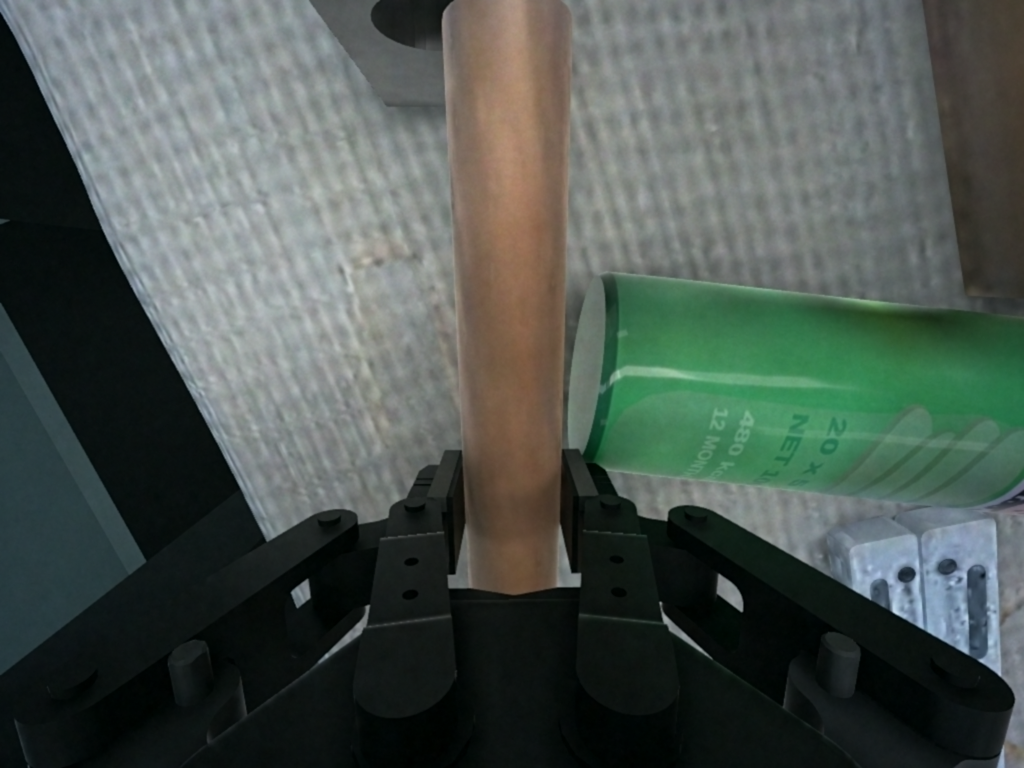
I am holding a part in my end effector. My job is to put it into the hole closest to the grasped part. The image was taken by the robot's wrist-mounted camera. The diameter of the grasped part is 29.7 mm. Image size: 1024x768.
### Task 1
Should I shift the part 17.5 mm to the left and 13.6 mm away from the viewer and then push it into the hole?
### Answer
No. Swing the part's rear end 7° toward the viewer, pivoting on its leading end. Then make that move, and push it straight in.
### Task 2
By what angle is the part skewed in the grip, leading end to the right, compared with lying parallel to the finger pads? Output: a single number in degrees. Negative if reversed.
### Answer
0
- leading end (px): (507, 12)
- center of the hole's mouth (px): (434, 24)
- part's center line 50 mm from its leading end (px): (509, 241)
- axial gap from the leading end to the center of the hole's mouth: 3.1 mm
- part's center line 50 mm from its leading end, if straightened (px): (507, 240)
